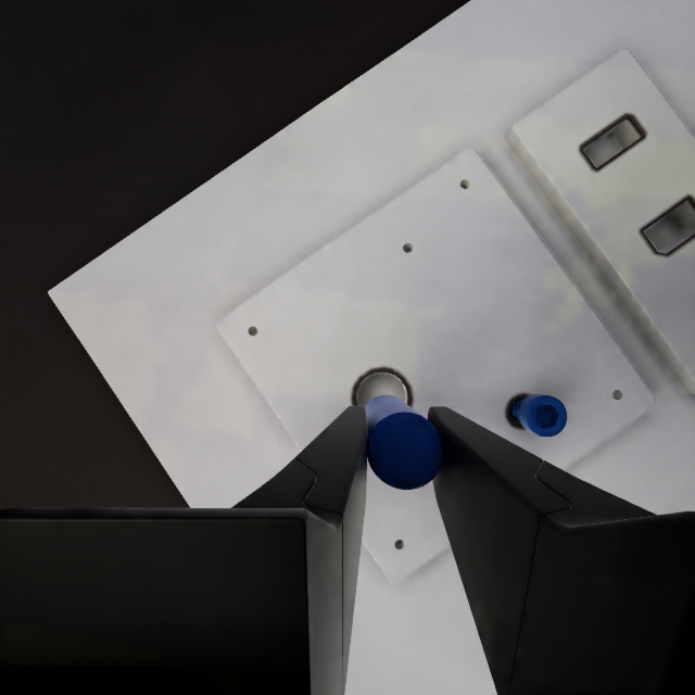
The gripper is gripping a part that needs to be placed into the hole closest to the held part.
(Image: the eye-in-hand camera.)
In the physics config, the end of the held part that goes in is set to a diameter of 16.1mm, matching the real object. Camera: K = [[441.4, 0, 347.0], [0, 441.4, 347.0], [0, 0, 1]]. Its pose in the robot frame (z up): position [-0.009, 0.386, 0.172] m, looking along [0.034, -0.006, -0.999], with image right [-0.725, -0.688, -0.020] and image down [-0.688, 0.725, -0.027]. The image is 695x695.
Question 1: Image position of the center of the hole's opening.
(381,398)

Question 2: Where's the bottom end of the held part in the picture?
(386,420)

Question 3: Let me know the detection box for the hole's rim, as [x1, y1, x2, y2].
[356, 372, 407, 423]

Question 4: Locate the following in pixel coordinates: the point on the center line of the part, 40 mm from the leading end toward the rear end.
(401,443)

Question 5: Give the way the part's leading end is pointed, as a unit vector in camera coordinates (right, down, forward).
[0.01, 0.04, 1.00]

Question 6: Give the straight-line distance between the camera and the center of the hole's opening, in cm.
15.5 cm

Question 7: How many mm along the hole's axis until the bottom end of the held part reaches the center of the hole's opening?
Unclear when looking along the axis: probably 9 to 25 mm. A look from the side would settle it.

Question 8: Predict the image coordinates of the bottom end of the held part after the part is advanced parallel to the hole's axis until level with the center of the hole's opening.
(383,414)

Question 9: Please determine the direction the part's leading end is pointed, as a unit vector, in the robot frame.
[0.00, 0.01, -1.00]

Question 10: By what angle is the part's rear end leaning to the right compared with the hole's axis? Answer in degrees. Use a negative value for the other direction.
0.6

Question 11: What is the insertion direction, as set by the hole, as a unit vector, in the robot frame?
[0.00, 0.00, -1.00]

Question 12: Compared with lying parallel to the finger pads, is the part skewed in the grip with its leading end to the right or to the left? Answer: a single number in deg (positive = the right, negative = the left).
0.6

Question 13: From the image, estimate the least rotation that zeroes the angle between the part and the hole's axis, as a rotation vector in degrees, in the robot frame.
[-1, 0, 0]

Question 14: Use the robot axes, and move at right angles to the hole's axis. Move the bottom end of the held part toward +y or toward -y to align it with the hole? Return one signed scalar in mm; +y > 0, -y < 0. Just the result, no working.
-4

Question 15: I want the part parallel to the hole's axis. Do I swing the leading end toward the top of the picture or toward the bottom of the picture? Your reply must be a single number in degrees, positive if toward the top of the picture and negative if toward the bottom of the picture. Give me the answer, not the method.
0.5

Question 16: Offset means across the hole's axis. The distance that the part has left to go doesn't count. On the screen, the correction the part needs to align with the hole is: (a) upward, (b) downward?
(a) upward

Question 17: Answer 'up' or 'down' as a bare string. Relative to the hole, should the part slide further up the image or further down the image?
up
